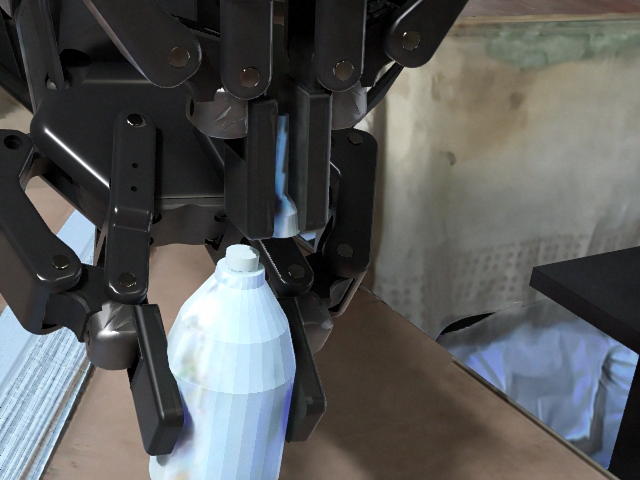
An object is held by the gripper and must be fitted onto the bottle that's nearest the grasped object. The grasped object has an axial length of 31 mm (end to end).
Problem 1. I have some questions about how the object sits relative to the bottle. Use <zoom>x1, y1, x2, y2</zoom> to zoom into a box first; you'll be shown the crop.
<zoom>120, 70, 400, 350</zoom>
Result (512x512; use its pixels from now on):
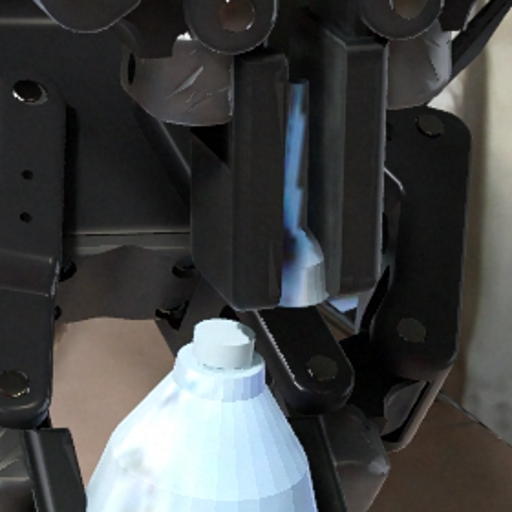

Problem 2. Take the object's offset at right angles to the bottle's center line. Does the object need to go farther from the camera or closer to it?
Farther from the camera, by 3.2 mm.

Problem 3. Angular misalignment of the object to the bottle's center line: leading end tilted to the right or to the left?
Right

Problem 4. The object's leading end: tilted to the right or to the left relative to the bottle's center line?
Right

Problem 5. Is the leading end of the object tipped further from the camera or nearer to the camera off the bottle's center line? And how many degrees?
Nearer, 1.7 deg
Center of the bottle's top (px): (224, 332)
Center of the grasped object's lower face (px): (286, 289)
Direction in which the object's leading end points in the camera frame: [-0.08, 0.92, 0.38]
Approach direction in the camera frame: [-0.14, 0.90, 0.40]
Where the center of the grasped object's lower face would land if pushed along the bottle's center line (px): (277, 348)
